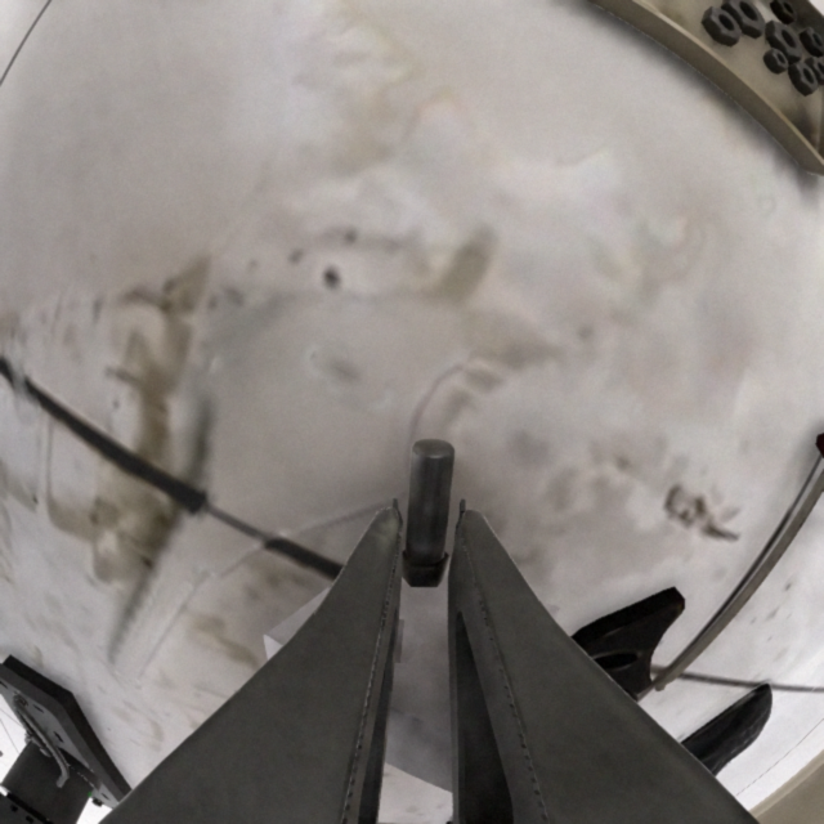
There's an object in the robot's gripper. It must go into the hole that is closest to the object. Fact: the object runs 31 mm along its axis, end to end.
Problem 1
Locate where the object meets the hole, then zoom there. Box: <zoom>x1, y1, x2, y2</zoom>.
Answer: <zoom>240, 360, 620, 740</zoom>
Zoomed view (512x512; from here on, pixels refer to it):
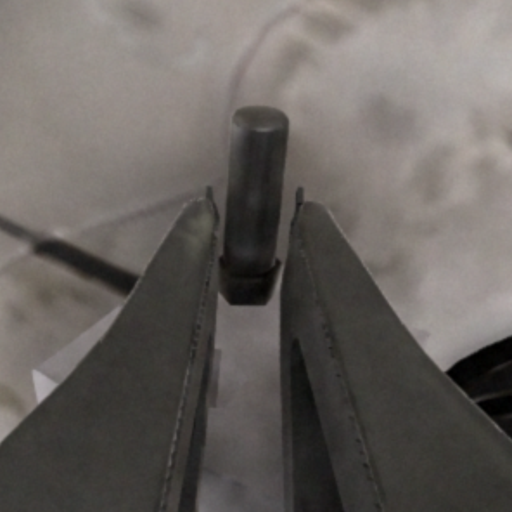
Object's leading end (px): (246,289)
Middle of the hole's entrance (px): (197,375)
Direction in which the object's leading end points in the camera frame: [-0.05, 0.95, 0.32]
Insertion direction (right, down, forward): [-0.07, 0.96, 0.25]
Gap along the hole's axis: 16.8 mm
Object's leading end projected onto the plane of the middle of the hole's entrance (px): (238,361)
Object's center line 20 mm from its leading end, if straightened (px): (257,182)

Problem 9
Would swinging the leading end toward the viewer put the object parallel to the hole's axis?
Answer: Yes

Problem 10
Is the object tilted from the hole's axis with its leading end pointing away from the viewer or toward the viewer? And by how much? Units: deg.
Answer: 4° away

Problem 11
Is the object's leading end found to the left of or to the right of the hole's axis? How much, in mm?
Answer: 6.9 mm right

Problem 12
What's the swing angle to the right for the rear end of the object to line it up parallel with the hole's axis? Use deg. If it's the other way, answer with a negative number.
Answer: 1

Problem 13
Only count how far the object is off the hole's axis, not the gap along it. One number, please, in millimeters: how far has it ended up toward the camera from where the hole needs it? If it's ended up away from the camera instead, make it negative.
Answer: -4.6 mm

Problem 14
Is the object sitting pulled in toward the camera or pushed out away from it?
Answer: Pushed out away from the camera, 4.6 mm.
